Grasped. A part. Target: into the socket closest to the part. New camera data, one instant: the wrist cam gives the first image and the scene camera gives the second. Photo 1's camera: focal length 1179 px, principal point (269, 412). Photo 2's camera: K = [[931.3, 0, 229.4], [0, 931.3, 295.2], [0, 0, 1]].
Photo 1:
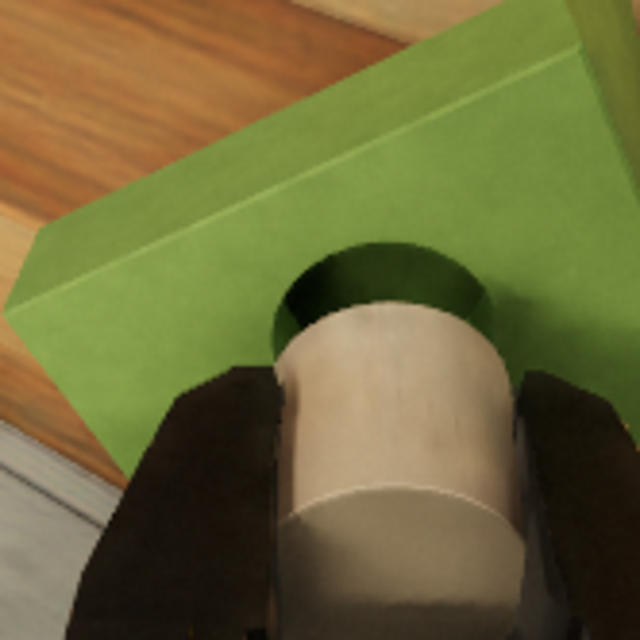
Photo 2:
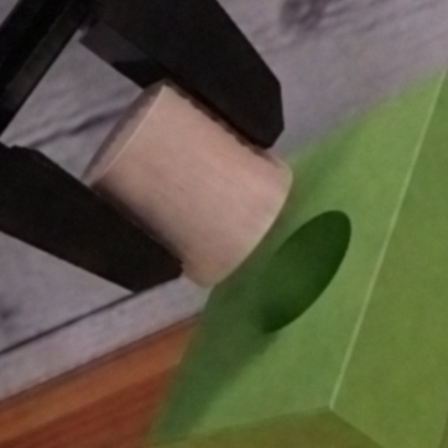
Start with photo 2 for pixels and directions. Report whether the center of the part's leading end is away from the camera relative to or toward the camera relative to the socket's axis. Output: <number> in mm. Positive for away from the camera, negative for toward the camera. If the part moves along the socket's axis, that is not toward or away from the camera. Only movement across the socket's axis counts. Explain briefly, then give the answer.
Photo 2: leading end at (244, 227), socket at (297, 270)
Photo 1: leading end at (387, 398), socket at (384, 342)
Let g be the gap along the axis, d the offset away from photo 2's camera, and s the offset downward in photo 2
s ≈ -0.3 mm
In photo 2 it looks 12.9 mm out along the axis: 0.91 g + 0.42 d = 12.9
In photo 1 it looks 6.6 mm out along the axis: 0.55 g + 0.81 d + 0.18 s = 6.6
Solving: g = 15.1 mm, d = -2.1 mm
=> -2.1
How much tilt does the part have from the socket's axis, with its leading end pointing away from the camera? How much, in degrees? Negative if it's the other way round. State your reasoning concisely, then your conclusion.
If it were straight, the part would be seen about 70° from end-on
It's seen about 74° from end-on
Its tail end leans 74 - 70 = 4° away from the camera, so its leading end points toward the camera
=> -4
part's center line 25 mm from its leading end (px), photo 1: (391, 556)
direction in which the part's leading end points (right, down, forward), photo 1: [0.06, -0.66, 0.75]
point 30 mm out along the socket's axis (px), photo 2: (181, 181)
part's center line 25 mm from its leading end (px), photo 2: (139, 147)
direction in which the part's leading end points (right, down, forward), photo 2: [0.77, 0.56, 0.31]
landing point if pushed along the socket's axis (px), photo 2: (302, 272)
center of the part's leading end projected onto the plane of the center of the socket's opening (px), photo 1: (385, 327)
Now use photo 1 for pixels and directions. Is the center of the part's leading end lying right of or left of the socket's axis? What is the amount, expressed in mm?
right, 0.1 mm
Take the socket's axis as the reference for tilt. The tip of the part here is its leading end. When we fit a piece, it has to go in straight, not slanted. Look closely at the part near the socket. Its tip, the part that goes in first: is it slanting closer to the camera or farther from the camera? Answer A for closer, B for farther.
A
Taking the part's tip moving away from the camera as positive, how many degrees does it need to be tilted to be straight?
4°
